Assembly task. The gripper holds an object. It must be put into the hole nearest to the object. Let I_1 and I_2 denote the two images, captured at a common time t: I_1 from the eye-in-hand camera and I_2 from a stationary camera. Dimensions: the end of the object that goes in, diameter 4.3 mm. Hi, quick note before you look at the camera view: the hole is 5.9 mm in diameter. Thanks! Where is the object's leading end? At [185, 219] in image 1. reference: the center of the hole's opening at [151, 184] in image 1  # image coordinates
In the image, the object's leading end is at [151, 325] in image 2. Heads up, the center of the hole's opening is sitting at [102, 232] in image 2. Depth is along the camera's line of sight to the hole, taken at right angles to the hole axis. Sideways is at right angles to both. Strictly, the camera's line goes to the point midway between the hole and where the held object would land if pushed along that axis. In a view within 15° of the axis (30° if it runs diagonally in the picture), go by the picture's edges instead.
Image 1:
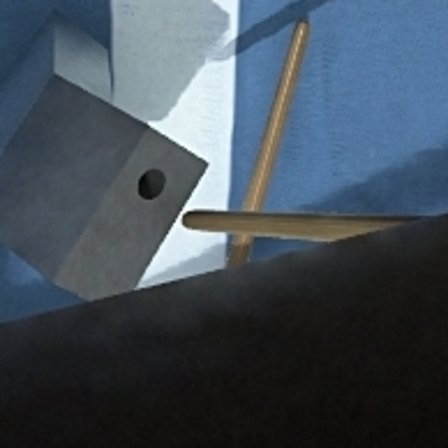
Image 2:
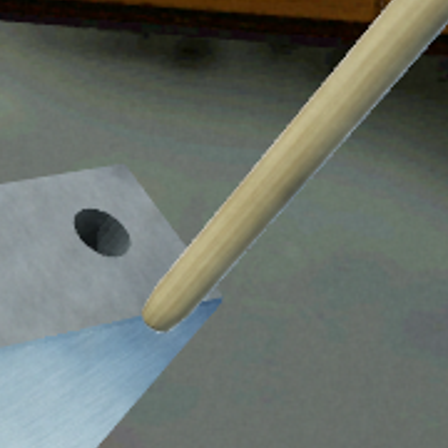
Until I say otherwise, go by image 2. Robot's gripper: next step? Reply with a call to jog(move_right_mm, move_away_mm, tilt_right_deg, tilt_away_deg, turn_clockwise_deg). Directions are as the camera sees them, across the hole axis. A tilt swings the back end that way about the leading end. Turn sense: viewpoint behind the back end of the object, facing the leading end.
jog(-8.6, 7.1, -1, -17, 0)
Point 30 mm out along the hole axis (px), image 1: [243, 240]
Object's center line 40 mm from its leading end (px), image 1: [323, 227]
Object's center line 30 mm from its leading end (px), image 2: [374, 65]
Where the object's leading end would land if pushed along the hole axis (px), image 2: [148, 328]
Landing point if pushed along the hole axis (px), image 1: [184, 218]
